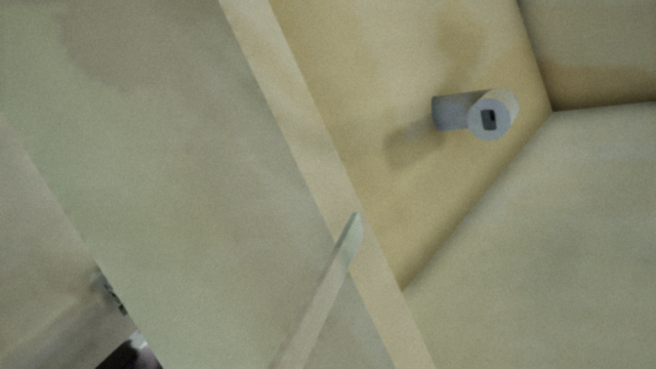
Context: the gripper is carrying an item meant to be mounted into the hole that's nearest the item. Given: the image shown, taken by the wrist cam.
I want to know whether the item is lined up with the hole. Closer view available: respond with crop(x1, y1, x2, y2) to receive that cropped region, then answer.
crop(280, 10, 580, 310)
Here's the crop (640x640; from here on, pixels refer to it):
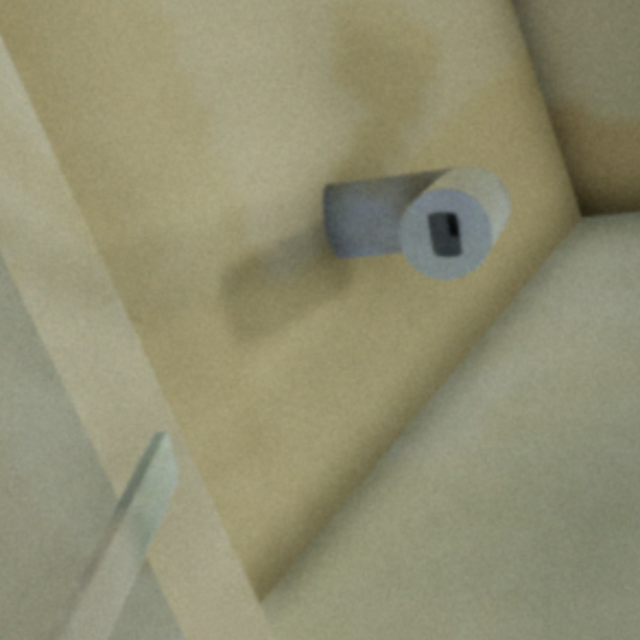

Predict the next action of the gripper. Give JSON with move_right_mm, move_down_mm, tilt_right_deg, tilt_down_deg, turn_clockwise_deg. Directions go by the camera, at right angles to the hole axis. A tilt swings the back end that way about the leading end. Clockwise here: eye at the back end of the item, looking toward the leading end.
{"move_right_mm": 4.5, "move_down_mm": 3.2, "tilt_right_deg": -5, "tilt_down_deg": -3, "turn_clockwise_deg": 1}

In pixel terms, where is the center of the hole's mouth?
(444, 234)

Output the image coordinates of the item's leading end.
(166, 455)

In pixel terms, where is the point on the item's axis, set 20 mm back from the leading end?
(116, 543)

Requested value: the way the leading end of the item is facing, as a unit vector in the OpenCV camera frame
[0.22, -0.27, 0.94]

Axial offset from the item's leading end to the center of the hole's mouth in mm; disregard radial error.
Can't tell exactly when looking along the axis: about 160 to 190 mm. A look from the side would settle it.

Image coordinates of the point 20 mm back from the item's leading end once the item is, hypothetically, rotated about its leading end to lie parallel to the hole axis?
(91, 527)

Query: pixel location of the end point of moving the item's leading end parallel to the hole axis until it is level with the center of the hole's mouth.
(420, 215)
